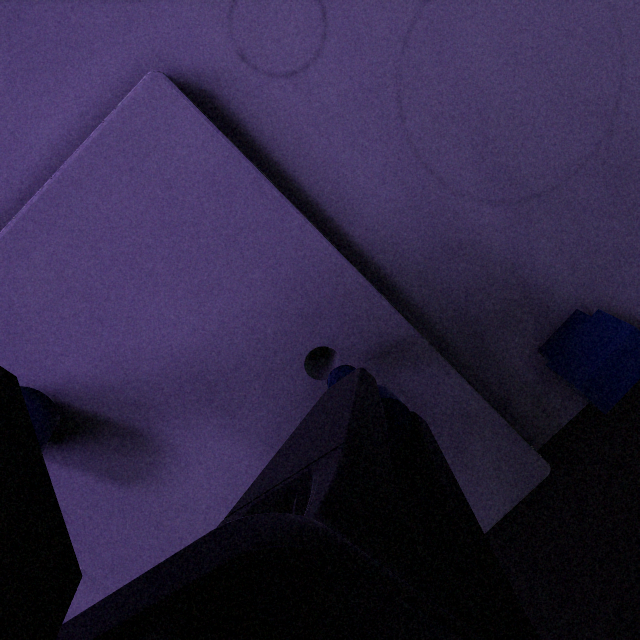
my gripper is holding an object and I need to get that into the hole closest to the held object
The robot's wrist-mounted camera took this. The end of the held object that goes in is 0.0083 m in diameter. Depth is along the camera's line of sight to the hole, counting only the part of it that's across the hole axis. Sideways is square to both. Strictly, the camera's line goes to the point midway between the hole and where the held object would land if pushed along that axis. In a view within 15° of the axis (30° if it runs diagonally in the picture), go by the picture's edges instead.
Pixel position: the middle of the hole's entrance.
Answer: (322, 363)
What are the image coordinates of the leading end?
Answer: (343, 380)
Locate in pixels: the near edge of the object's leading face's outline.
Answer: (335, 365)
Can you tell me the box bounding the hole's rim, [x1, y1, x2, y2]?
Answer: [304, 346, 339, 380]
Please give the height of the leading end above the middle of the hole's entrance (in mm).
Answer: 10.4 mm
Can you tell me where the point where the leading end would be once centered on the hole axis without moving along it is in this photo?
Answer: (330, 379)
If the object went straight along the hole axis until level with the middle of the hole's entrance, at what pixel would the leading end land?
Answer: (334, 364)
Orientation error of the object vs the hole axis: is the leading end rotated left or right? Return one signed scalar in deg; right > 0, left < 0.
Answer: -5
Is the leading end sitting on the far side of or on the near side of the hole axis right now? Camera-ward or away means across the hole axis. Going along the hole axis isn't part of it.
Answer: Far side
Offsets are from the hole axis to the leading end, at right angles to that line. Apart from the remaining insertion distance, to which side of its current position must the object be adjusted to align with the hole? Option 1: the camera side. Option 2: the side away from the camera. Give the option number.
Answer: 1
